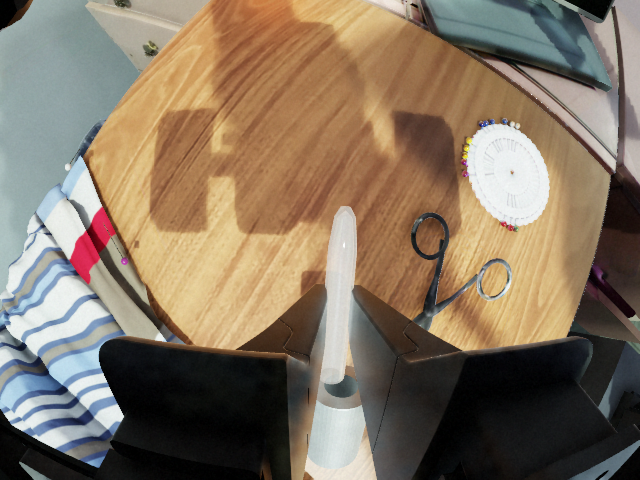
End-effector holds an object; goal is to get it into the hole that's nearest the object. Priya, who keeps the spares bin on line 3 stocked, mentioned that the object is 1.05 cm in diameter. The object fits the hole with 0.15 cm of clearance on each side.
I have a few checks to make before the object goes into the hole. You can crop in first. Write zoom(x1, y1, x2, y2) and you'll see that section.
zoom(260, 310, 390, 440)
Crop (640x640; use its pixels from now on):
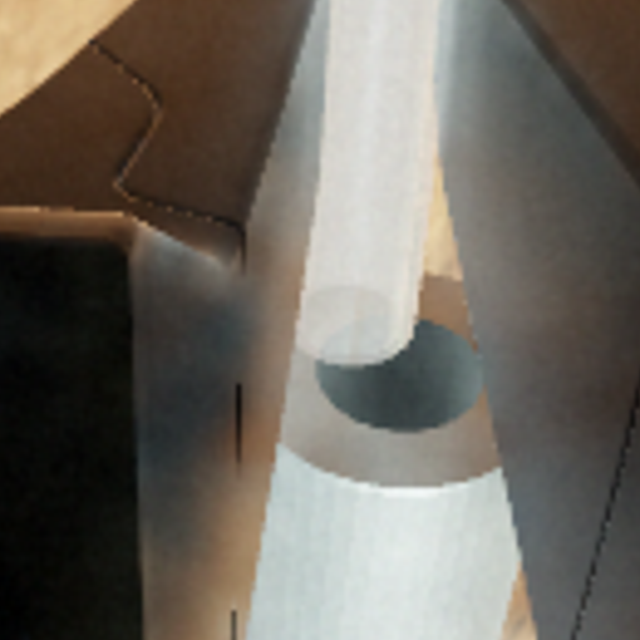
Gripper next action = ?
Shift the object 5 mm to the right and 3 mm nearer to the camera. Then slide it straight in.
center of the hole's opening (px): (399,371)
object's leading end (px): (349,320)
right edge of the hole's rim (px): (484,379)
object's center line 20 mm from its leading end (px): (368,129)
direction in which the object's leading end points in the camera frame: [-0.05, 0.94, 0.34]
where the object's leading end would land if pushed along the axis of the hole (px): (347,340)
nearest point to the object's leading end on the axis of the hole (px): (402,351)
